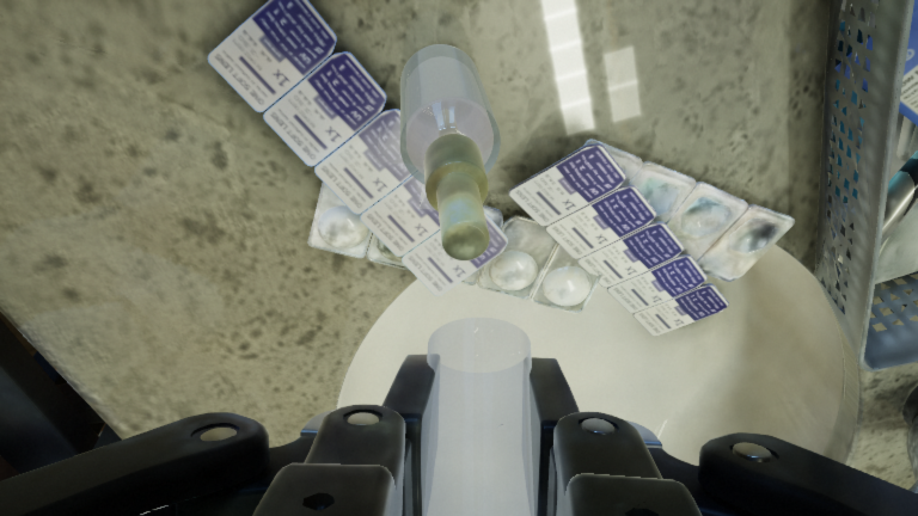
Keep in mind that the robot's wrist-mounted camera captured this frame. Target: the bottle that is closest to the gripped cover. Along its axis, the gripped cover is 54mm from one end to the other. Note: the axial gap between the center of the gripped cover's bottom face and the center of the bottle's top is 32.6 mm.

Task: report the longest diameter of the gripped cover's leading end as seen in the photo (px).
103
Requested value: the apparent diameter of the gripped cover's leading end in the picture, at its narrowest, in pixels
55
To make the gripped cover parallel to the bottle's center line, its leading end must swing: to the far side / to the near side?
far side
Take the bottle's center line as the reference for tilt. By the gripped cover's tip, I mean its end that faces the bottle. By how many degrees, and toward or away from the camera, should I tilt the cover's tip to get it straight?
14 degrees, away from the camera.
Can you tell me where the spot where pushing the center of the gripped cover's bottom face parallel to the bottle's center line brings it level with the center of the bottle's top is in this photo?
(466, 259)
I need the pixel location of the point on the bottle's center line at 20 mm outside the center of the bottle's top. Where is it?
(473, 290)
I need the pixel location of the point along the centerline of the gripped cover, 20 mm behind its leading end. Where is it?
(478, 438)
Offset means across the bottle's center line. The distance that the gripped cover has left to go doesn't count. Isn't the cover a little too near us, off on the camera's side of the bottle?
No
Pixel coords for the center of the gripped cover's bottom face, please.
(479, 346)
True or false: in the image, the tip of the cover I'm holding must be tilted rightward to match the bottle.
False
